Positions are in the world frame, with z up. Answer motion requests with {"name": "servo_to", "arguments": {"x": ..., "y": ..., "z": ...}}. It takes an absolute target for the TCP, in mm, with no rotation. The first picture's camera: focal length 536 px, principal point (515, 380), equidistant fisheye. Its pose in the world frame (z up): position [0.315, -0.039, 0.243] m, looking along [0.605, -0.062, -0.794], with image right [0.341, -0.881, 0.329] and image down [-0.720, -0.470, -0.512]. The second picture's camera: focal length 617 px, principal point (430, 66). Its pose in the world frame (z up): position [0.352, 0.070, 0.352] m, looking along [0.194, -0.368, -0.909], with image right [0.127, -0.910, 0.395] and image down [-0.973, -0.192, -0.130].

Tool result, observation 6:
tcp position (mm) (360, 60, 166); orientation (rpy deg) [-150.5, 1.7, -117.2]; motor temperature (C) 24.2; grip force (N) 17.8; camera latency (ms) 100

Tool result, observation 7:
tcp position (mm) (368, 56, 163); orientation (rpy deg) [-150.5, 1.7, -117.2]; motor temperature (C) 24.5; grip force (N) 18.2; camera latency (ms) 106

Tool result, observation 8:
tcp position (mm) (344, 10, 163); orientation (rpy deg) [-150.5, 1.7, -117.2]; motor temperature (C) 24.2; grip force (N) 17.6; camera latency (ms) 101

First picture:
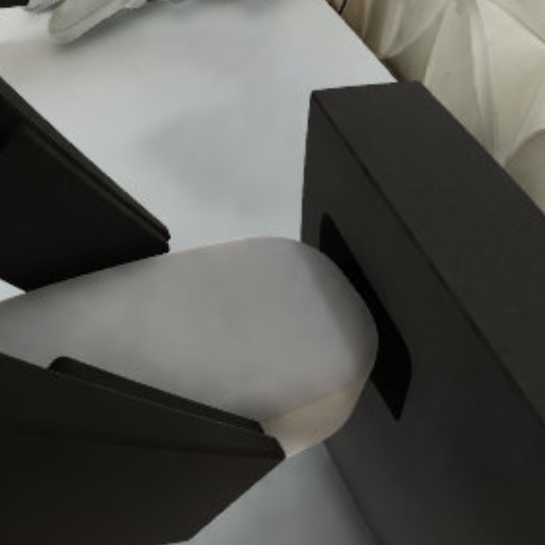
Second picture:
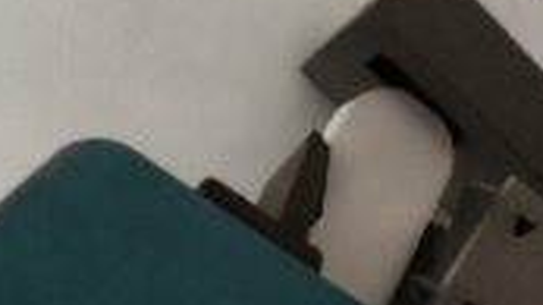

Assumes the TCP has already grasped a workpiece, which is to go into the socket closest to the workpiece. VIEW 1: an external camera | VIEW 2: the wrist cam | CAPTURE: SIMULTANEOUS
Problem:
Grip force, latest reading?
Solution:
17.6 N

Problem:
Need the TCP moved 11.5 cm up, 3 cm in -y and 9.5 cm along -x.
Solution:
{"name": "servo_to", "arguments": {"x": 249, "y": -20, "z": 278}}

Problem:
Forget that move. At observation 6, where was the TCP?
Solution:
(360, 60, 166)
